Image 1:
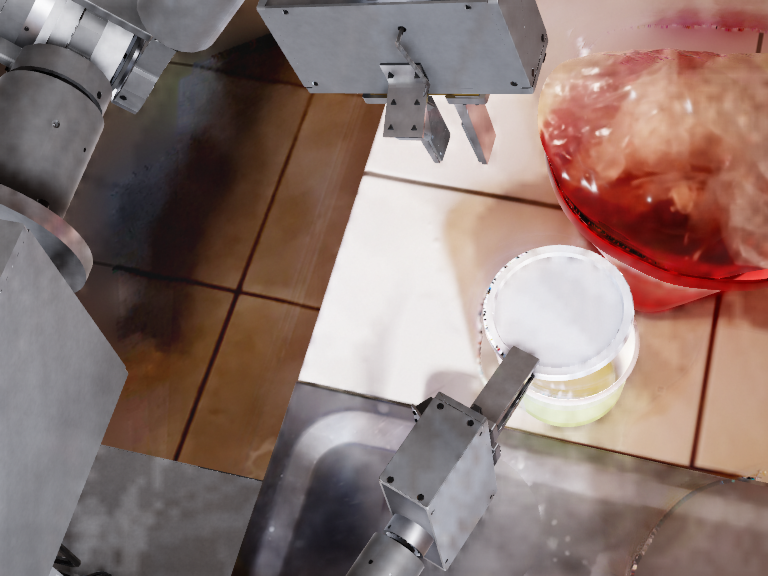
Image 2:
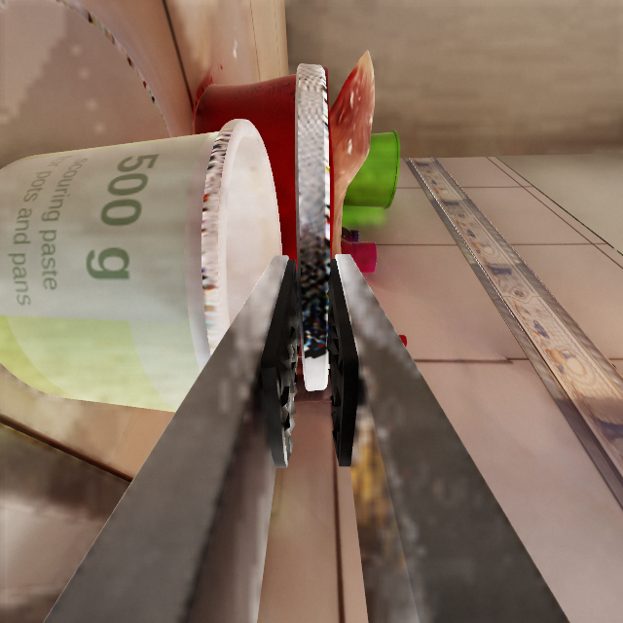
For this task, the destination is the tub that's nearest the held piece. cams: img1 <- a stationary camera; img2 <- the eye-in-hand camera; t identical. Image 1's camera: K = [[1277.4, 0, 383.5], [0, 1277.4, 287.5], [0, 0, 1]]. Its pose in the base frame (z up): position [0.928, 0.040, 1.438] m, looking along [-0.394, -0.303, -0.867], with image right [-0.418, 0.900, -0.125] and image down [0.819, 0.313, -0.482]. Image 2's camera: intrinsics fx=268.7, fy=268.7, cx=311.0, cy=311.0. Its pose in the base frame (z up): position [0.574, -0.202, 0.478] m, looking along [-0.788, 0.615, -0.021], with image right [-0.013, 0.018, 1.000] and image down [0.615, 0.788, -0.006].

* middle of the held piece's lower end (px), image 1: (558,313)
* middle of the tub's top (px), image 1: (566,338)
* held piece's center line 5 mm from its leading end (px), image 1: (558,310)
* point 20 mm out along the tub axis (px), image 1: (566,327)
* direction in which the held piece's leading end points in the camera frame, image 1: [0.13, 0.49, 0.86]
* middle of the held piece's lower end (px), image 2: (306,248)
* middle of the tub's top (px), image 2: (268,284)
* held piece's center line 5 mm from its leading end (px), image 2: (316,248)
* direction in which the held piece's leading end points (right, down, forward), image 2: [-1.00, 0.02, 0.02]
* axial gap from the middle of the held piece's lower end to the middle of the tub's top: 17.2 mm
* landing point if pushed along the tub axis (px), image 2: (268,249)
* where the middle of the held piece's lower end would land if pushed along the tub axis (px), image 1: (558,322)
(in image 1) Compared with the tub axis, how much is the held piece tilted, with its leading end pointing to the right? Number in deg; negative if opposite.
0
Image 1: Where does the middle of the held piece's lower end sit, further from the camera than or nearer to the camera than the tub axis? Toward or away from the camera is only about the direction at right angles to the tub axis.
further
